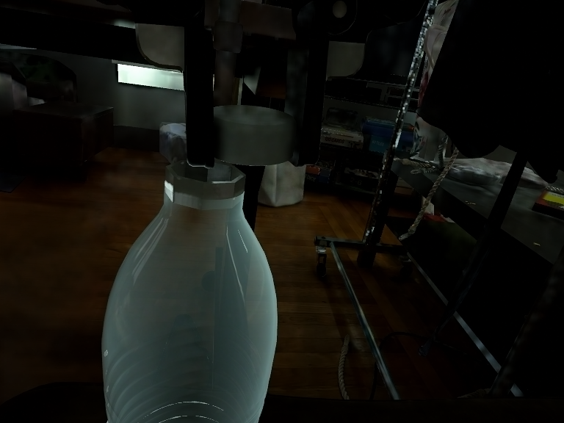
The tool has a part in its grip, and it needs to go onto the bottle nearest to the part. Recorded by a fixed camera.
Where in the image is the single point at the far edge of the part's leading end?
(248, 137)
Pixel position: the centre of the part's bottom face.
(249, 150)
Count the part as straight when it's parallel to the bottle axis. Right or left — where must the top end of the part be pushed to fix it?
It must be pushed to the right.
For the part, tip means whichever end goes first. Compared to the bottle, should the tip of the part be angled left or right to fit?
Left.
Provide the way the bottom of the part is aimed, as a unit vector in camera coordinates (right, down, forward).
[-0.10, 0.88, 0.46]
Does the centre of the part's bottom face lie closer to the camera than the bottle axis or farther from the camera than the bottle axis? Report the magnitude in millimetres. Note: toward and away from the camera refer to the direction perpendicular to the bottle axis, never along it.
Farther, 8.1 mm
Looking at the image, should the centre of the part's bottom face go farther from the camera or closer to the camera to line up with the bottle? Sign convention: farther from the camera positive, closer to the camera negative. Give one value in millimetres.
-8.1
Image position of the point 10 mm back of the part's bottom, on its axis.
(251, 120)
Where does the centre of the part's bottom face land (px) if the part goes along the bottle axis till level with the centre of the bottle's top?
(247, 167)
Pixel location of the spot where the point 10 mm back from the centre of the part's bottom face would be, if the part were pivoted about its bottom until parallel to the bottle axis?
(252, 119)
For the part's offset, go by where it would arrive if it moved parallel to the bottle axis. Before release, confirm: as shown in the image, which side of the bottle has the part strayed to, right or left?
Right
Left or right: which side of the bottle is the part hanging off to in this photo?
right
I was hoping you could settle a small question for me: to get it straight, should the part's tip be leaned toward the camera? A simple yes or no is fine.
Yes
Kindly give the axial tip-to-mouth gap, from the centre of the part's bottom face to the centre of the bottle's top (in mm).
6.1 mm
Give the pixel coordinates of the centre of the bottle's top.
(206, 170)
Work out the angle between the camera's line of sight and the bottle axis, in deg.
73 degrees
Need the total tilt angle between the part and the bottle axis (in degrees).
6 degrees
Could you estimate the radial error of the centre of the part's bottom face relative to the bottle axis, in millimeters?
15.3 mm
